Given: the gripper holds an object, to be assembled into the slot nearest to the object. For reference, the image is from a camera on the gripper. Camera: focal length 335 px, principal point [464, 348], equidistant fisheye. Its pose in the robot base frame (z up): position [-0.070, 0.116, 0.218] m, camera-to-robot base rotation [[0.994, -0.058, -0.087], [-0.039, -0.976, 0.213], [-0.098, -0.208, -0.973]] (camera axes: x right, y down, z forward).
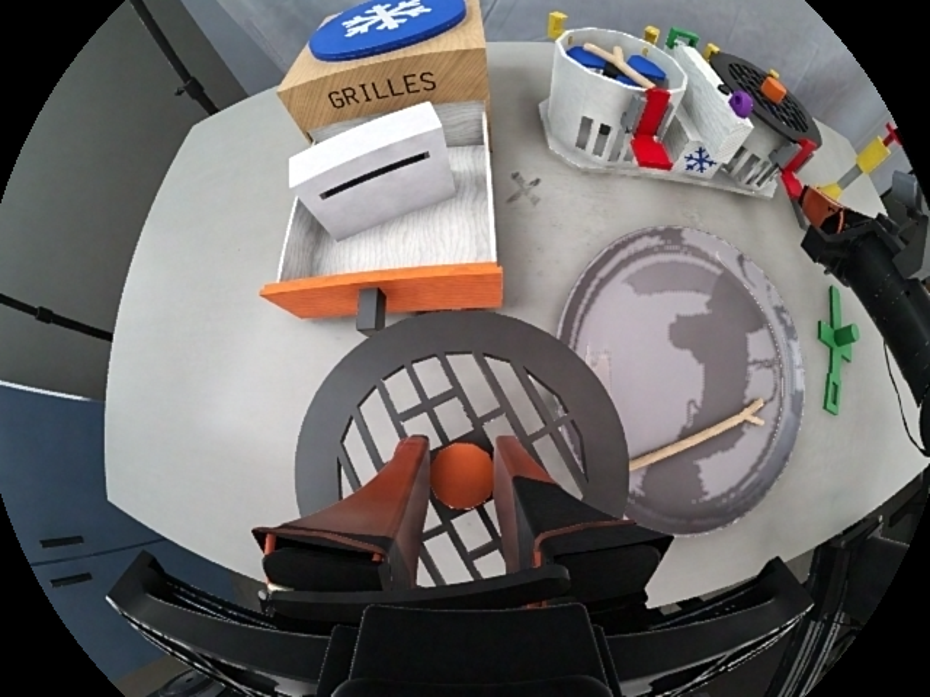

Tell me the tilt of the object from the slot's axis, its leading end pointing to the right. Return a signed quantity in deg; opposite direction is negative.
-8

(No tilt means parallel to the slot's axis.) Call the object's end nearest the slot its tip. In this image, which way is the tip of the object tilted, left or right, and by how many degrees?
Left, 8 degrees

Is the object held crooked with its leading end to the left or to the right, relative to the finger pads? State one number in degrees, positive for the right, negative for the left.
-28

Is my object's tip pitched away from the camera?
Yes.

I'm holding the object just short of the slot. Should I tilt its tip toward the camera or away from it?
Toward the camera.

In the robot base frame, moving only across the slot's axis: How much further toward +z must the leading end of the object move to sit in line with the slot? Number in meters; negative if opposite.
-0.0317

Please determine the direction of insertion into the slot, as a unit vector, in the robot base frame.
[-0.28, 0.96, 0.00]

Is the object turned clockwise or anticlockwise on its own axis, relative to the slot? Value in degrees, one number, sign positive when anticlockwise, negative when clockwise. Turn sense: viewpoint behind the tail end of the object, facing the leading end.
-9

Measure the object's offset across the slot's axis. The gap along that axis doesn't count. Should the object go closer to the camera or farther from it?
Farther

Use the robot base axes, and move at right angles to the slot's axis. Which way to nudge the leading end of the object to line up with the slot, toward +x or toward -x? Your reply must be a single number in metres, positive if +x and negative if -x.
0.0066

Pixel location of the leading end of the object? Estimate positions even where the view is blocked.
[390, 327]

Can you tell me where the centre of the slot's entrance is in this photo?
[373, 174]

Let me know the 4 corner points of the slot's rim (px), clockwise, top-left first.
[322, 192], [423, 152], [425, 159], [326, 198]

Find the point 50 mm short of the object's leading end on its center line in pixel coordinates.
[436, 423]

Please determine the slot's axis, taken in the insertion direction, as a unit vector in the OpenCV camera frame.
[-0.32, -0.92, 0.23]

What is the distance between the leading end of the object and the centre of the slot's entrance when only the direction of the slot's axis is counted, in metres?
0.1316 m

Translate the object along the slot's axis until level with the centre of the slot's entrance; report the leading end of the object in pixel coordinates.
[348, 149]
